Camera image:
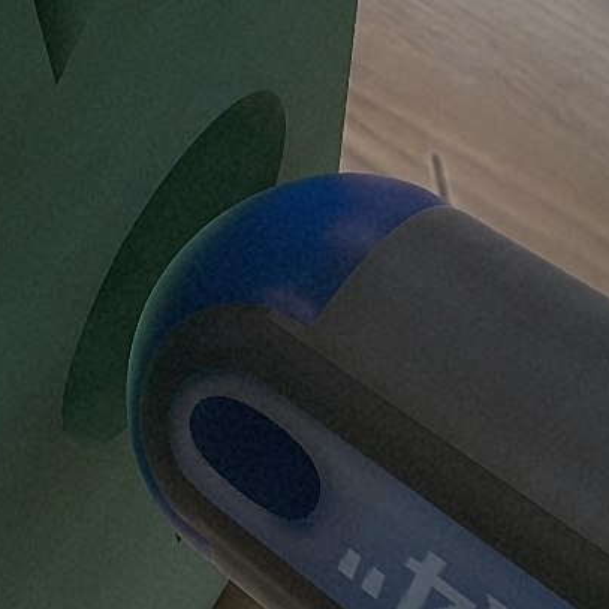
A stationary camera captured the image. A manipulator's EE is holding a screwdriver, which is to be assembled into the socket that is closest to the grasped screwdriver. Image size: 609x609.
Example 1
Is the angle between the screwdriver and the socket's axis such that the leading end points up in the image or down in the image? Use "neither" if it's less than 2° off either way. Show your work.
Leading end at [194, 284]
30 mm back along its center line: [493, 494]
If it were straight, that would be at [516, 464]
The difference has a component of 35.9 px down in the image
At about 13.18 px/mm, that's 35.9 / 13.18 = 2.7 mm
Its back end leans asin(2.7 / 30) = 5° that way, so its leading end points up in the image
=> Up
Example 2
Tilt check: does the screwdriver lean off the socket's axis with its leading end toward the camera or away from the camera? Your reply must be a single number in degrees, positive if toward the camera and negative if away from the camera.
-10
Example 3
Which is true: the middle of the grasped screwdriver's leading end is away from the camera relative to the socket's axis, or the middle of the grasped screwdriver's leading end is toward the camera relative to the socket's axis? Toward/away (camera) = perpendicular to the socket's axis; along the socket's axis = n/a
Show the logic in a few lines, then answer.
Leading end at [194, 284], socket at [183, 272]
Gap along the axis ≈ 1.6 mm
Pushed straight in, it lands at [178, 275]
Its miss has a component of 3.2 px toward the camera
Scale that way ≈ 3.28 px/mm
Offset = 3.2 / 3.28 = 1.0 mm
=> Toward
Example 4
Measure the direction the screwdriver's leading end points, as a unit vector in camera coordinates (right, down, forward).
[-0.75, -0.49, 0.44]
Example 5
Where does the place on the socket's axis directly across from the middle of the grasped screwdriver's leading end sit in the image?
[199, 281]
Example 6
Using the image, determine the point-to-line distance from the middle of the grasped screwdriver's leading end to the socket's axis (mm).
1.0 mm
